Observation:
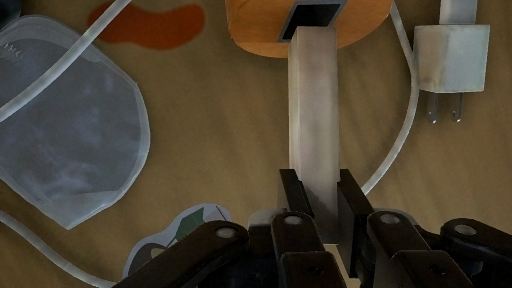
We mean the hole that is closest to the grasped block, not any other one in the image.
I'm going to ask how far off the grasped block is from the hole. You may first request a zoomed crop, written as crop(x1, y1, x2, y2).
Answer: crop(170, 0, 450, 280)
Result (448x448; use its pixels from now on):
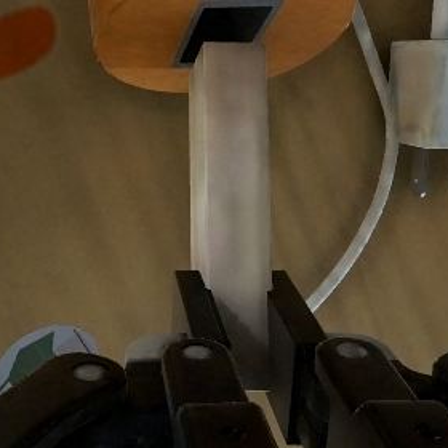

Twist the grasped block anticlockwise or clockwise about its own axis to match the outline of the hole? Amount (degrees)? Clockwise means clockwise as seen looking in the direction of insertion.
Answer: Clockwise, 6 degrees

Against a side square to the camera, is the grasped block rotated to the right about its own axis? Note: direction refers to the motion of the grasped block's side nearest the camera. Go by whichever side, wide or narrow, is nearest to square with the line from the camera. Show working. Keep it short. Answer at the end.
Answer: Across its leading end, its midline runs from x=195, y=59 to x=254, y=60
Square to the camera, that would run from x=194, y=61 to x=255, y=58
So it's rolled about 11° to the right
So: Yes

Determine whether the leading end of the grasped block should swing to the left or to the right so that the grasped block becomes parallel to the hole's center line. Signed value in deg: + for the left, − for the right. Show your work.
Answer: Leading end at x=225, y=59
50 mm back along its center line: x=229, y=274
If it were straight, that would be at x=259, y=268
The difference has a component of 31.3 px to the left
At about 4.55 px/mm, that's 31.3 / 4.55 = 6.9 mm
Its tail end leans asin(6.9 / 50) = 8° that way, so its leading end points to the right
So: 8

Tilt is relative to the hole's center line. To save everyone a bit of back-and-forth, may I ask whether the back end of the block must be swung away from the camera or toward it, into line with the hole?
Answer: Toward

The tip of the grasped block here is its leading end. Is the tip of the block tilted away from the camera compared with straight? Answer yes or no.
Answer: no

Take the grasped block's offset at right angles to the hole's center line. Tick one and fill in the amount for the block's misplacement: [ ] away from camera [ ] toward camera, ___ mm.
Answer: Away from camera, 3.5 mm

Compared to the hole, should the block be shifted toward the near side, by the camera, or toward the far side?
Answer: Toward the near side, 3.5 mm.

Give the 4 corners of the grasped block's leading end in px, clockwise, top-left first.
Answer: x=202, y=40, x=266, y=42, x=244, y=76, x=188, y=75

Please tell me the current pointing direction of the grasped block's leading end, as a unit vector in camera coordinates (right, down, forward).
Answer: [-0.01, -0.99, 0.11]

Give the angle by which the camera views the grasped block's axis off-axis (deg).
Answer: 71 degrees

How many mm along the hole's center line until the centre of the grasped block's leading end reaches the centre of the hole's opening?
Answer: 4.1 mm

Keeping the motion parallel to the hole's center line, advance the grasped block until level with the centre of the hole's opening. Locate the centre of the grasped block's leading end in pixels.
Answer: x=222, y=43
